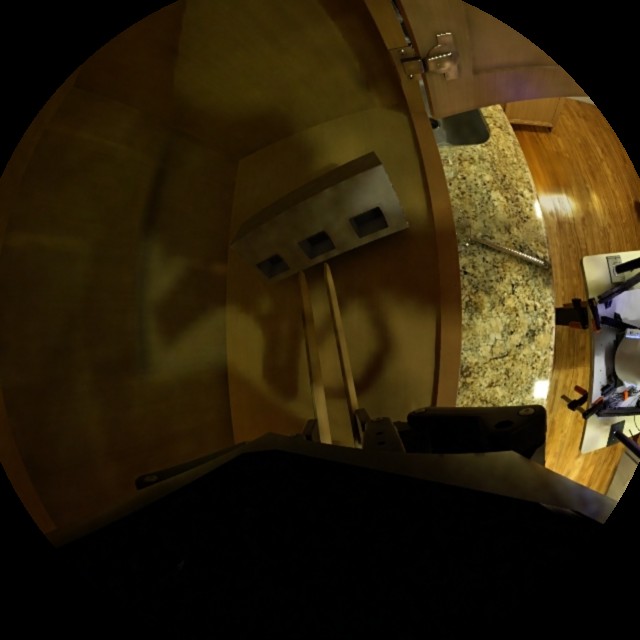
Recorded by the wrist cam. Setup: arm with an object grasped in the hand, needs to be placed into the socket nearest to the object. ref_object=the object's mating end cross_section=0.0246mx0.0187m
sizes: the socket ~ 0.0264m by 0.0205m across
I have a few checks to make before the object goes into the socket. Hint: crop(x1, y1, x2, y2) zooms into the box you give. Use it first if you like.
crop(240, 200, 410, 370)
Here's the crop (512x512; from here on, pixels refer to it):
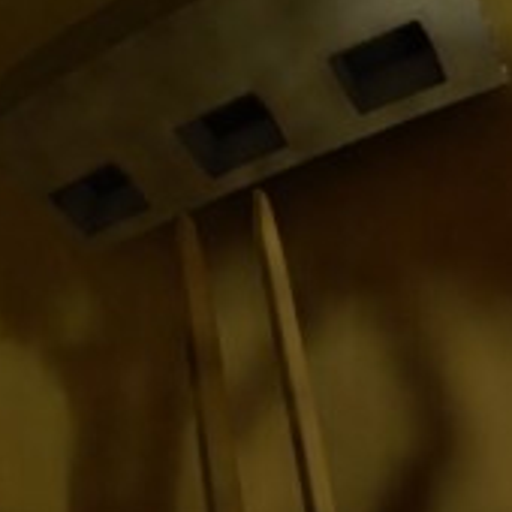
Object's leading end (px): (222, 207)
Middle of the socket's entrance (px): (231, 137)
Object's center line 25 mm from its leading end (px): (235, 283)
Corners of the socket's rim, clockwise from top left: (170, 130), (254, 89), (291, 145), (210, 180)
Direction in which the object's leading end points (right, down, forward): [-0.14, -0.88, 0.45]
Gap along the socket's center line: 15 mm
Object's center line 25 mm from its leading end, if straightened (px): (216, 272)
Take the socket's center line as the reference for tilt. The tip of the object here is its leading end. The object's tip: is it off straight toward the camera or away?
Toward, by 9°.
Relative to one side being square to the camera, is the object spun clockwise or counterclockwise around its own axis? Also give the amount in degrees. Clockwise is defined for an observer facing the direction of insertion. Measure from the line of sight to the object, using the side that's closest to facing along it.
16° counterclockwise
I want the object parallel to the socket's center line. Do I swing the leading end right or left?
Right
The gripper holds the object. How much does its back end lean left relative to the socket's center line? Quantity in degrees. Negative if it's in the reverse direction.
-12
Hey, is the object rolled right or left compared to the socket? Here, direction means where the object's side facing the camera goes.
Right
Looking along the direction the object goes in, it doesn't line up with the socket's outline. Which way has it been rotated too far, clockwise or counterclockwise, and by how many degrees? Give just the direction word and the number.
clockwise 9
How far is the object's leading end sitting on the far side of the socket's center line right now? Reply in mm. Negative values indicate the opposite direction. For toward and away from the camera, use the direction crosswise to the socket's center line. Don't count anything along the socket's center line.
13
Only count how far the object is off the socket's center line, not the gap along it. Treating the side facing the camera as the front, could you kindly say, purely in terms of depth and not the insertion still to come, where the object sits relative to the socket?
Behind it
